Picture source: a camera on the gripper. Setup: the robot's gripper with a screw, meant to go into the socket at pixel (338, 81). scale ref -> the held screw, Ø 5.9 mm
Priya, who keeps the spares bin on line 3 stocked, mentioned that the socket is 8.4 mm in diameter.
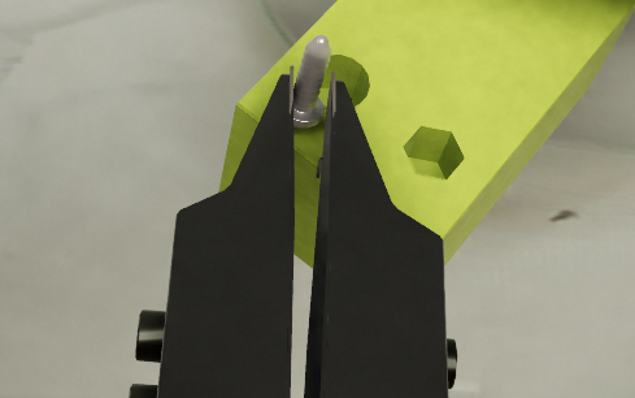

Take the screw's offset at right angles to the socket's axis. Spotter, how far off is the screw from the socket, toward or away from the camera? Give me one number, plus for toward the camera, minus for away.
+8 mm
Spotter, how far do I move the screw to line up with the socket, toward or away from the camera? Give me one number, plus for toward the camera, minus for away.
-8 mm
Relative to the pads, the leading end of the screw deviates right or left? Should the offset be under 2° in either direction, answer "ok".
left
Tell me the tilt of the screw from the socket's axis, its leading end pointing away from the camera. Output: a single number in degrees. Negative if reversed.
-13
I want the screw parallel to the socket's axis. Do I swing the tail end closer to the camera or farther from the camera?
closer
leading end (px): [299, 115]
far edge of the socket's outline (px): [346, 55]
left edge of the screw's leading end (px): [276, 108]
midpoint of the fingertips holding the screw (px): [307, 69]
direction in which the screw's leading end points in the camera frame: [-0.21, 0.68, 0.70]
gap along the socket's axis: 2 mm
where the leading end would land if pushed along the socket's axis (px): [297, 122]
